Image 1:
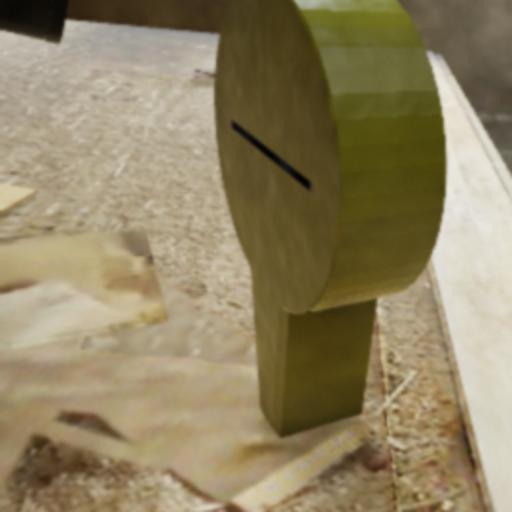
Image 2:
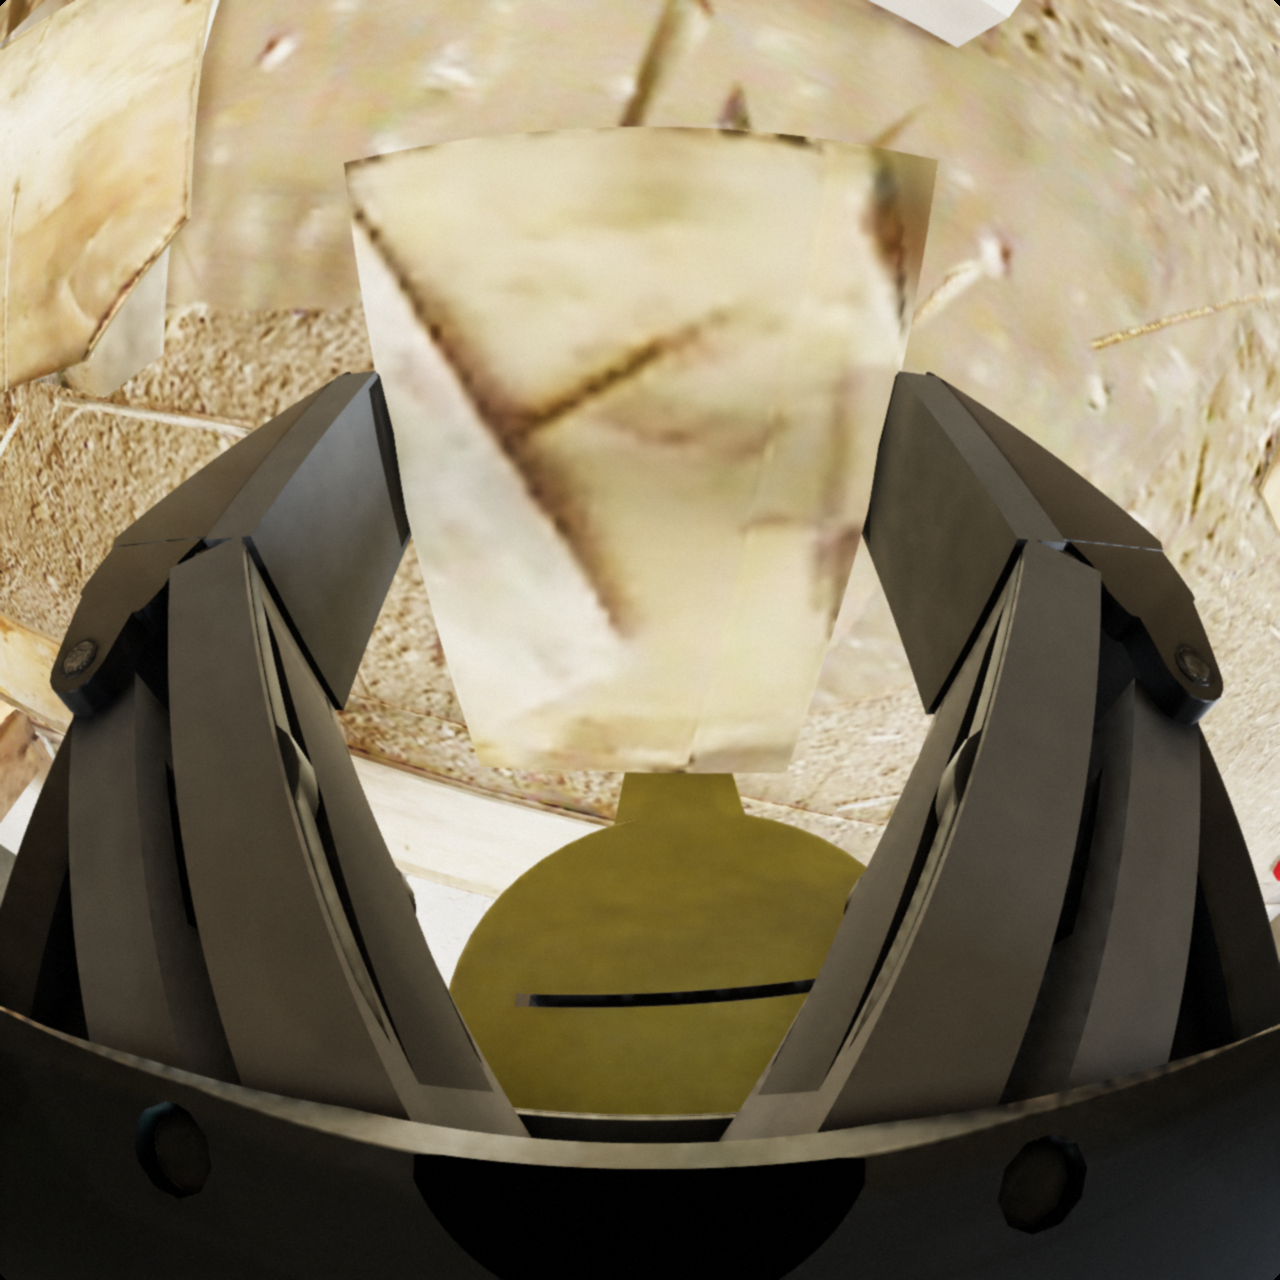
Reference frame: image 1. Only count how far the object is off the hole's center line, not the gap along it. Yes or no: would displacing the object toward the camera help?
Yes

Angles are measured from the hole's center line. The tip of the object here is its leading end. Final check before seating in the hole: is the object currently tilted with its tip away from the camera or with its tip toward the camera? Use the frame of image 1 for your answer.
It is tilted with its tip 8° toward the camera.

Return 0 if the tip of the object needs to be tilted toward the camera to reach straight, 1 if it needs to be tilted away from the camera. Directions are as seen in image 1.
1

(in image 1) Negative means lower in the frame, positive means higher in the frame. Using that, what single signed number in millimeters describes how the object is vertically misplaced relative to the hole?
-33 mm

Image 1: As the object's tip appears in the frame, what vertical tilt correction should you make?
Tip tilted up

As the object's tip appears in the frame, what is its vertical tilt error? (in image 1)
Tip tilted down
